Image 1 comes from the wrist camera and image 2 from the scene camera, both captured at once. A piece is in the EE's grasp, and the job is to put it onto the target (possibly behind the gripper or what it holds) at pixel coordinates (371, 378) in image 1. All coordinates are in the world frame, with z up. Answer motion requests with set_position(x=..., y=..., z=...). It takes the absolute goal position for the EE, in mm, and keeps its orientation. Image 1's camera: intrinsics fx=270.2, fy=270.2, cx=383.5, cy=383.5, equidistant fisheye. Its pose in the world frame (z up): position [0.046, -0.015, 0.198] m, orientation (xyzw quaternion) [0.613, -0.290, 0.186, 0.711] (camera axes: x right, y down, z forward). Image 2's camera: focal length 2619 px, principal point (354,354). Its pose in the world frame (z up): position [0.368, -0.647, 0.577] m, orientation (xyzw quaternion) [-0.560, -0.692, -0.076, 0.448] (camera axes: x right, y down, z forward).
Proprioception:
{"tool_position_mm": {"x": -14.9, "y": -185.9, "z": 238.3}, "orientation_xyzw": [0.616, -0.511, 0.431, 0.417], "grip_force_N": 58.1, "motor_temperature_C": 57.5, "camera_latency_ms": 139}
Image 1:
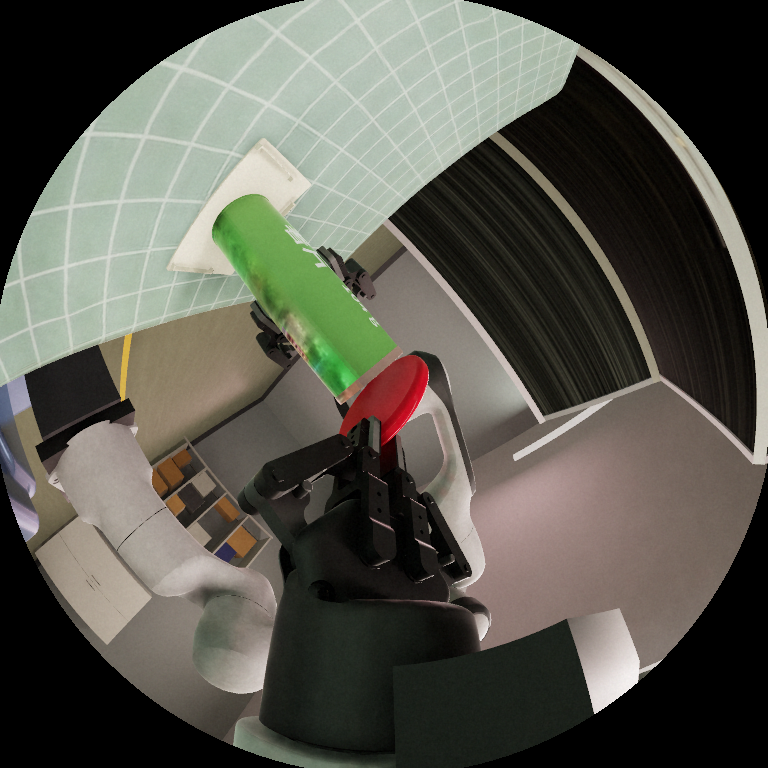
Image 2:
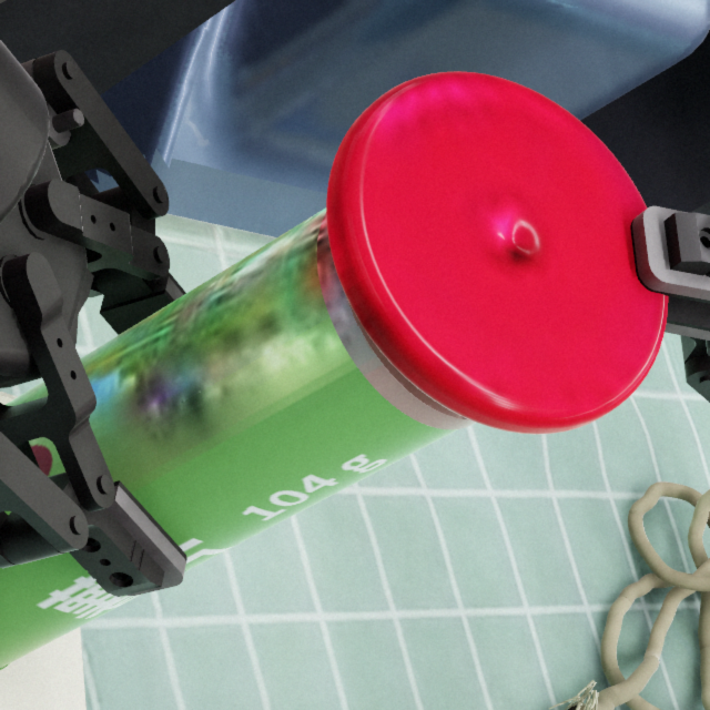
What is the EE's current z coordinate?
238.3 mm
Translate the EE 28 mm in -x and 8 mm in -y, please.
set_position(x=-42.9, y=-193.9, z=238.3)
